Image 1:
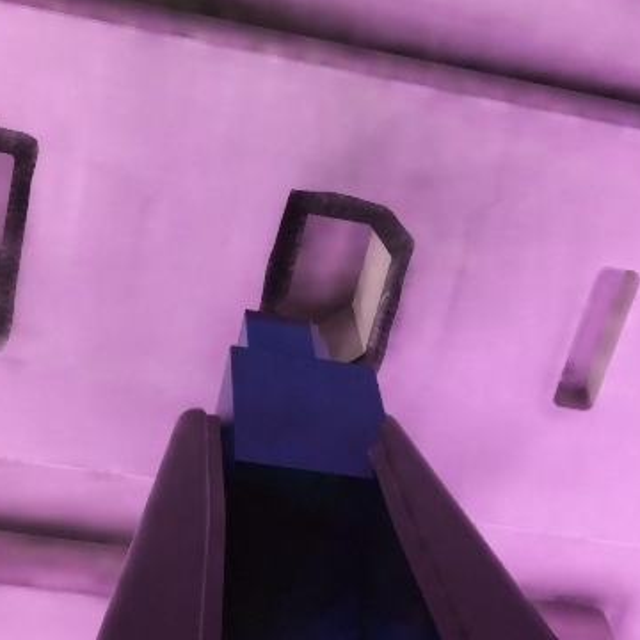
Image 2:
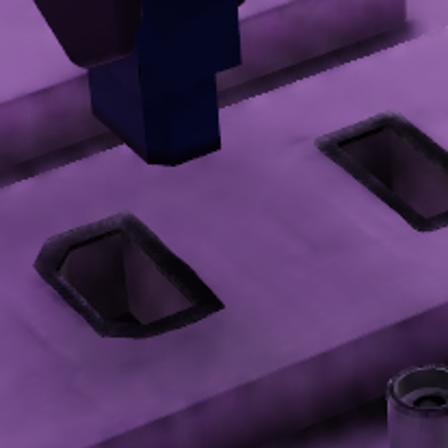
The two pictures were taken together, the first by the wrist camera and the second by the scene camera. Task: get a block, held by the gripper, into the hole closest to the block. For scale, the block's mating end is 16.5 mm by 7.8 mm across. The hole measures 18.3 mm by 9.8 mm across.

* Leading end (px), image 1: (269, 394)
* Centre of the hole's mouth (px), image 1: (333, 301)
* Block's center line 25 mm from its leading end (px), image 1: (287, 577)
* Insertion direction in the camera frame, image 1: [-0.10, -0.41, 0.91]
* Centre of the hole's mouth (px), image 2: (119, 279)
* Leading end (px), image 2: (151, 127)
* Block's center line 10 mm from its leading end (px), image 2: (143, 46)
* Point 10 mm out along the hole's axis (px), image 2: (110, 203)
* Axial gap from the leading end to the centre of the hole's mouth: 16 mm
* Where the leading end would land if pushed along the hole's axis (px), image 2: (164, 247)
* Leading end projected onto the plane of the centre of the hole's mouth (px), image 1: (260, 312)

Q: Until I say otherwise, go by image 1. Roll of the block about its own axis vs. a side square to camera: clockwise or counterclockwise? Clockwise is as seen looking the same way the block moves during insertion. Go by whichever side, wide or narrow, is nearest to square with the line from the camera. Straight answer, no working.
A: Clockwise

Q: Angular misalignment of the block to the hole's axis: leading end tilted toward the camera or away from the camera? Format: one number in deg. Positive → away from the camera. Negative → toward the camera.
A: 0

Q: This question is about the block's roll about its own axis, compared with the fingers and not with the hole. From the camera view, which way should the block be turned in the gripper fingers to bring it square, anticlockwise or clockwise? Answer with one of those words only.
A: anticlockwise

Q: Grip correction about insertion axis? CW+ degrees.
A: -9°

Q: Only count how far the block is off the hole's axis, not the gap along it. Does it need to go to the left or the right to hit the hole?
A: right

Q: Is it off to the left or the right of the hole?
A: left

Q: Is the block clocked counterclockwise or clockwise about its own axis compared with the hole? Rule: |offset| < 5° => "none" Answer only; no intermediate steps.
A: none
